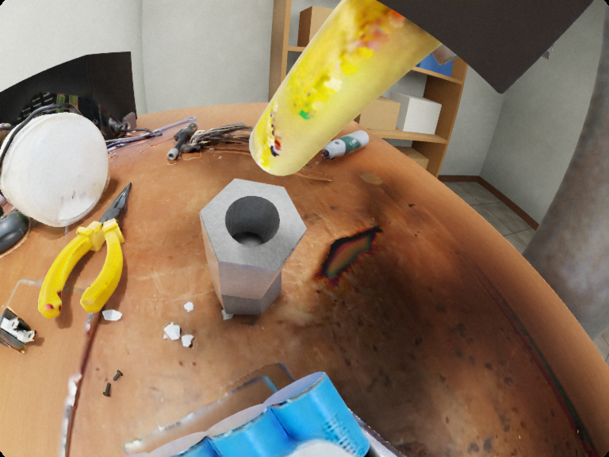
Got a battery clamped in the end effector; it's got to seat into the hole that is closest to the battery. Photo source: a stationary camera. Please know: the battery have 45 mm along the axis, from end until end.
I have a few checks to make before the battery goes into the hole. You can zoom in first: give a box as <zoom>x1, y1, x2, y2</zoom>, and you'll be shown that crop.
<zoom>80, 0, 450, 370</zoom>
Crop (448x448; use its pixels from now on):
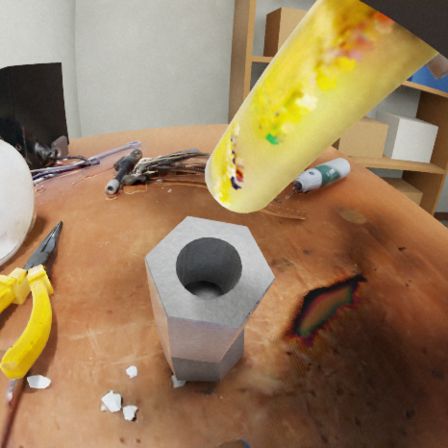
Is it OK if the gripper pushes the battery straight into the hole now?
No. Tilt the battery's rear end 14° to the left and 7° further from the camera, pivoting on its leading end. Shift the battery 2 mm to the left. Then guide it straight in.
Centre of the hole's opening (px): (210,266)
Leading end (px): (241,181)
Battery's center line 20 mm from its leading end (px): (302,107)
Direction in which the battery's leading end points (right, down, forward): [-0.48, 0.27, 0.83]
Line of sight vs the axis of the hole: 30°
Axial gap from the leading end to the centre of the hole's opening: 33 mm
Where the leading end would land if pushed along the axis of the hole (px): (216,269)
